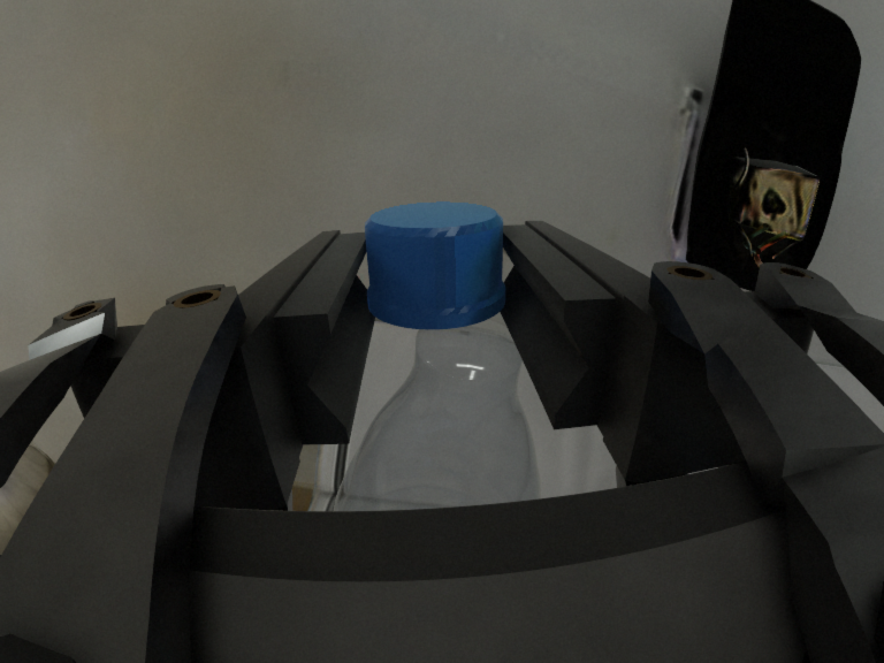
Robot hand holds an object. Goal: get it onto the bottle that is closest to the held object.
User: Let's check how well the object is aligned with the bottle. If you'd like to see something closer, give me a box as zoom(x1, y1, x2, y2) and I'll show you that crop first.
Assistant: zoom(270, 160, 570, 460)
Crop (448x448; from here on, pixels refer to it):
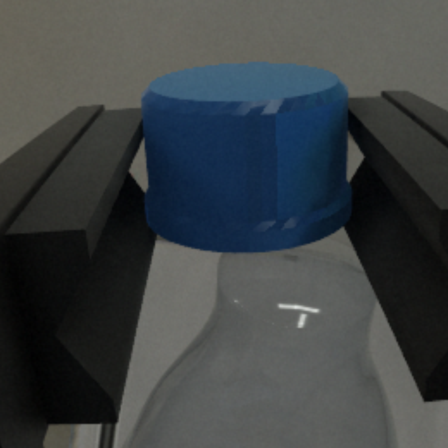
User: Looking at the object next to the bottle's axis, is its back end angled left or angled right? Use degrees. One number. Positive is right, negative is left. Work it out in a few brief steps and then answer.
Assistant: Leading end at [248, 207]
20 mm back along its center line: [244, 85]
If it were straight, that would be at [261, 89]
The difference has a component of 18.9 px left
At about 6.78 px/mm, that's 18.9 / 6.78 = 2.8 mm
Its back end leans asin(2.8 / 20) = 8° that way, so its leading end points right
So: -8
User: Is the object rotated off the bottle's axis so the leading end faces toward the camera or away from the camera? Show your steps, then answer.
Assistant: If it were straight, the object would be seen about 61° from end-on
It's seen about 67° from end-on
Its back end leans 67 - 61 = 6° away from the camera, so its leading end points toward the camera
So: Toward
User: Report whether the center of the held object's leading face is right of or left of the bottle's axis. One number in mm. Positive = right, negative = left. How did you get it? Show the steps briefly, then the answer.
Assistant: Leading end at [248, 207], bottle at [299, 274]
Gap along the axis ≈ 7.5 mm
Pushed straight on, it lands at [244, 246]
Its miss has a component of 58.3 px left
Scale that way ≈ 6.2 px/mm
Offset = 58.3 / 6.2 = 9.4 mm
So: -9.4
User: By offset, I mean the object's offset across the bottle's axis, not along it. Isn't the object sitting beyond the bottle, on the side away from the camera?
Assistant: Yes
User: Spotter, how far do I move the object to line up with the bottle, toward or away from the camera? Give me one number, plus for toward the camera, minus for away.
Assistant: +5.9 mm
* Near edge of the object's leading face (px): [235, 253]
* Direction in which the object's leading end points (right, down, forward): [0.03, 0.89, 0.45]
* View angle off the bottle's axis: 55°
